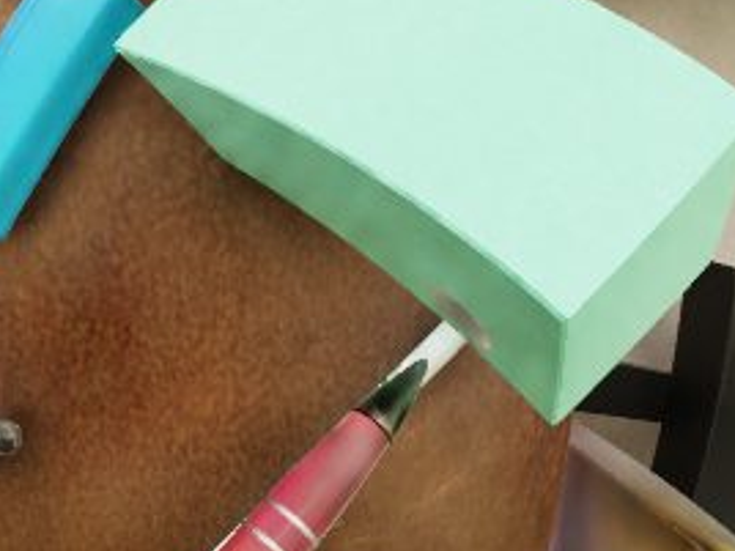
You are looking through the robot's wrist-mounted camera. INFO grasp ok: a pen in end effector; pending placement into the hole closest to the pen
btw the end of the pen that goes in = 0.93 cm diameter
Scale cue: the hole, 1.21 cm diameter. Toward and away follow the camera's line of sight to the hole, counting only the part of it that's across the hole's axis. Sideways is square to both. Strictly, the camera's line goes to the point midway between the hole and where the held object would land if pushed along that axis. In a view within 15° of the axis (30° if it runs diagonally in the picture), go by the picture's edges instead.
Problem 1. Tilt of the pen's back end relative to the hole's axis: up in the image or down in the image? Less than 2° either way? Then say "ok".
down
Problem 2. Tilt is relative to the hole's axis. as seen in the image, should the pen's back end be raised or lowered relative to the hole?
it should be raised.
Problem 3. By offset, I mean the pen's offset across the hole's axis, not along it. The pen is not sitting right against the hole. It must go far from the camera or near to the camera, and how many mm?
Near to the camera, by 5 mm.
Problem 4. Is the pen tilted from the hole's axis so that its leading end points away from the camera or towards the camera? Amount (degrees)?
18° away
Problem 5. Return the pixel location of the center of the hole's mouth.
(462, 319)
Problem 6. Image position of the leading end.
(428, 357)
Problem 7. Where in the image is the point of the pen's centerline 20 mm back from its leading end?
(358, 442)
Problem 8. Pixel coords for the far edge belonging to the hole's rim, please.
(457, 325)
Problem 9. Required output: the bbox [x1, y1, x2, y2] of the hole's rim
[434, 290, 490, 348]
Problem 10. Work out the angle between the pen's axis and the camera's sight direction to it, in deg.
64
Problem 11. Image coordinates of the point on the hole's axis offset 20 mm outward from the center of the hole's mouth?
(378, 401)
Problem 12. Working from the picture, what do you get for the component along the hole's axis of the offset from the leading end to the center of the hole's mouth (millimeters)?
8
